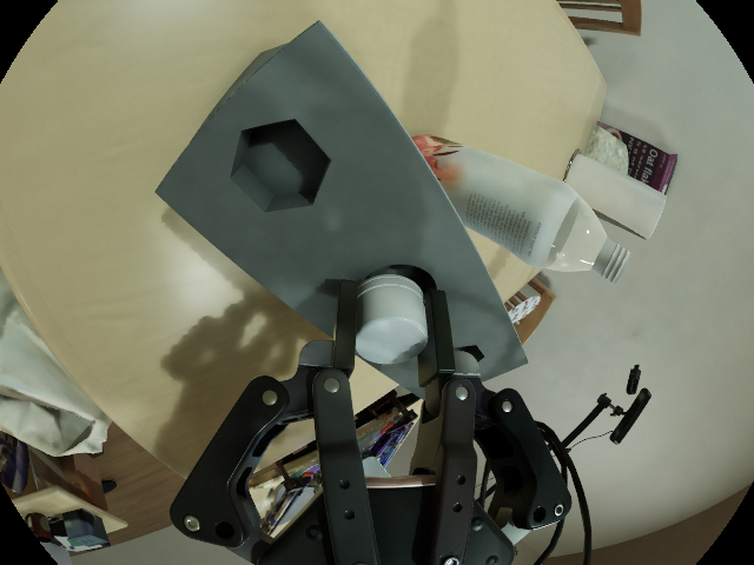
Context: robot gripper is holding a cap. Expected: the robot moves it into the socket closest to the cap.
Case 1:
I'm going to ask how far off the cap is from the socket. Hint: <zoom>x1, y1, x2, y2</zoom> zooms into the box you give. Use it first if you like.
<zoom>300, 180, 500, 380</zoom>
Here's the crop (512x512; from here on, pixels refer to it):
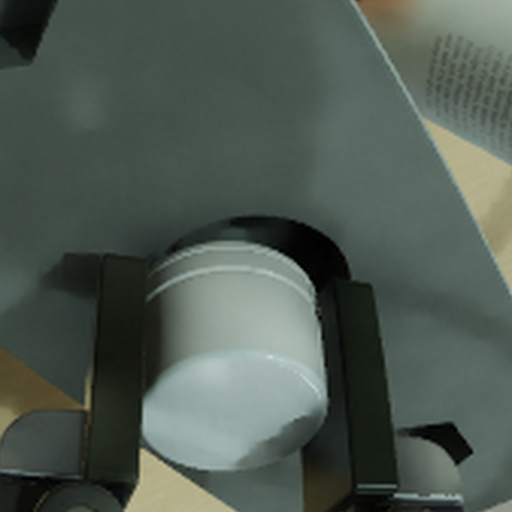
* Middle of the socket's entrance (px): [248, 294]
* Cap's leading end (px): [222, 314]
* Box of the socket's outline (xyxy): [145, 215, 350, 360]
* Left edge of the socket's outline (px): [146, 306]
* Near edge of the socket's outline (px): [241, 216]
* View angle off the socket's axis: 46°
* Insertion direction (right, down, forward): [-0.05, -0.69, 0.73]
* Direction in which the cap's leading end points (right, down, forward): [-0.04, -0.64, 0.77]
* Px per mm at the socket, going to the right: 5.7
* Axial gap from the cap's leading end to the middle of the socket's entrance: 3.4 mm
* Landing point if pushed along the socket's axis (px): [221, 300]
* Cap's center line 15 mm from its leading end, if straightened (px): [229, 382]
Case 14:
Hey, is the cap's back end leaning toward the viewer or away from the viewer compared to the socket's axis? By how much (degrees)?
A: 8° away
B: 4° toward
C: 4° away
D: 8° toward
B
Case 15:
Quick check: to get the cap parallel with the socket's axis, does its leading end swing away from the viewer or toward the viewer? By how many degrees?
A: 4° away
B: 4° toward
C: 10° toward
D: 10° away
B
